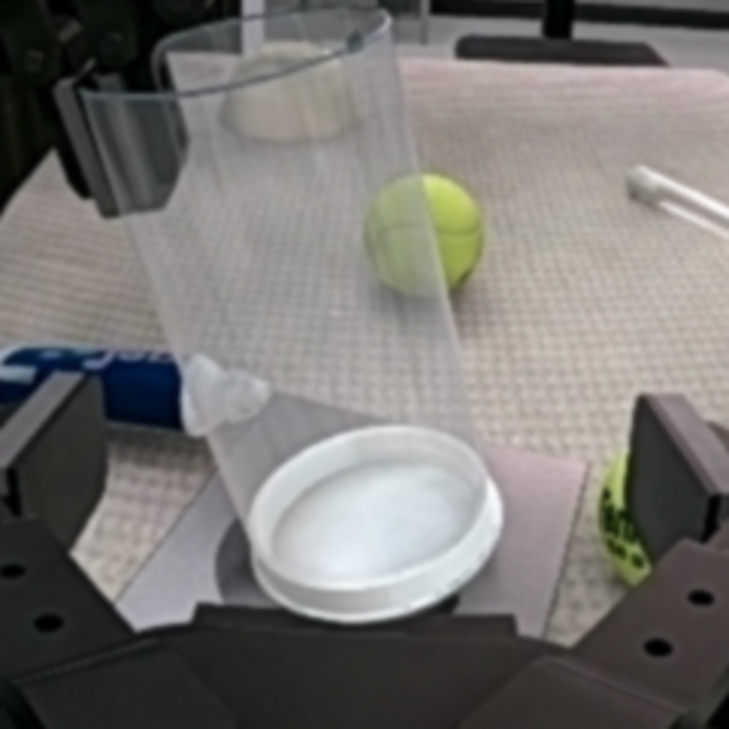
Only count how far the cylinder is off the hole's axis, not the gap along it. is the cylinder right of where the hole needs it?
yes
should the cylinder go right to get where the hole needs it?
no
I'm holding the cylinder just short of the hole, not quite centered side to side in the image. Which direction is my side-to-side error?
Rightward.
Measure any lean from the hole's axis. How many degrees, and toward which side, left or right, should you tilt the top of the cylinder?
14 degrees, right
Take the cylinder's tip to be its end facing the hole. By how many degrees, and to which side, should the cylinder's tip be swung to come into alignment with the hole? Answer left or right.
14 degrees, left
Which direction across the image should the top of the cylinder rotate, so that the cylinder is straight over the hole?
Right
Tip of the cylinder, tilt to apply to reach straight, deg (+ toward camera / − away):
-3°
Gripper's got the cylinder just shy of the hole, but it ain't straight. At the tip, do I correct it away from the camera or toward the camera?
Away
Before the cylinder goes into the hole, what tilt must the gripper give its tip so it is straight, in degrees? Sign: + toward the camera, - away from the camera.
-3°
